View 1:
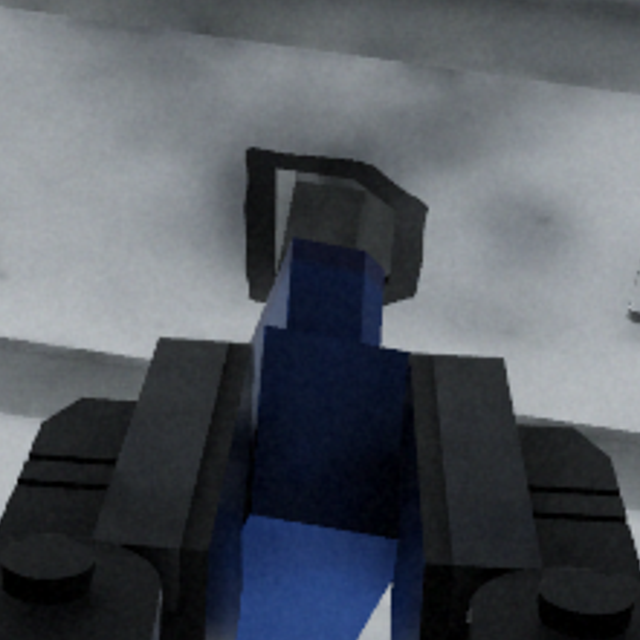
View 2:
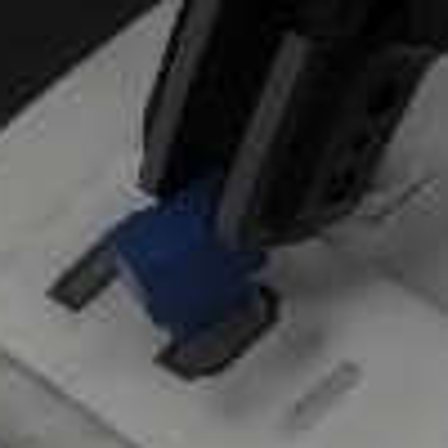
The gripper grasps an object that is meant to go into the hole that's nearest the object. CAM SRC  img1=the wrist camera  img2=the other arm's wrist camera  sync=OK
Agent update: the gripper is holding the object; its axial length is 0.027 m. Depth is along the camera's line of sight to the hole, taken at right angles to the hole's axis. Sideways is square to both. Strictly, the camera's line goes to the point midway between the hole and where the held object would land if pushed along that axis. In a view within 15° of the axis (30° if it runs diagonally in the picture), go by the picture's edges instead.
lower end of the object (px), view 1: (316, 304)
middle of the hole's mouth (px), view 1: (332, 239)
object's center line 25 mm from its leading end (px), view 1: (298, 576)
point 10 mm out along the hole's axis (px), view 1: (313, 341)
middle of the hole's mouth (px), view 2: (223, 331)
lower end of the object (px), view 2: (211, 309)
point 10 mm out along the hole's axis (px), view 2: (205, 300)
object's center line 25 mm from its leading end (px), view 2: (179, 223)
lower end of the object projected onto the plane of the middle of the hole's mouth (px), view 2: (223, 329)
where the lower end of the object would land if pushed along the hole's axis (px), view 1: (329, 237)

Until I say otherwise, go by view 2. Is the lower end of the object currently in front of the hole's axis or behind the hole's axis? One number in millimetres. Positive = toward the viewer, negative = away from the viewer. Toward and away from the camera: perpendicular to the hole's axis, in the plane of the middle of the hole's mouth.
0

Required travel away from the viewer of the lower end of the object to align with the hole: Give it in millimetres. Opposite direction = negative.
0

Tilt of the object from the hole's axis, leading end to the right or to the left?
left

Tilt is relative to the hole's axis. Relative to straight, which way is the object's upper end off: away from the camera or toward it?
Its upper end is off toward the camera.

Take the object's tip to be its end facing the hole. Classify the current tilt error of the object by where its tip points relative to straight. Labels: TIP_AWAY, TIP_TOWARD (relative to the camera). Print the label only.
TIP_AWAY
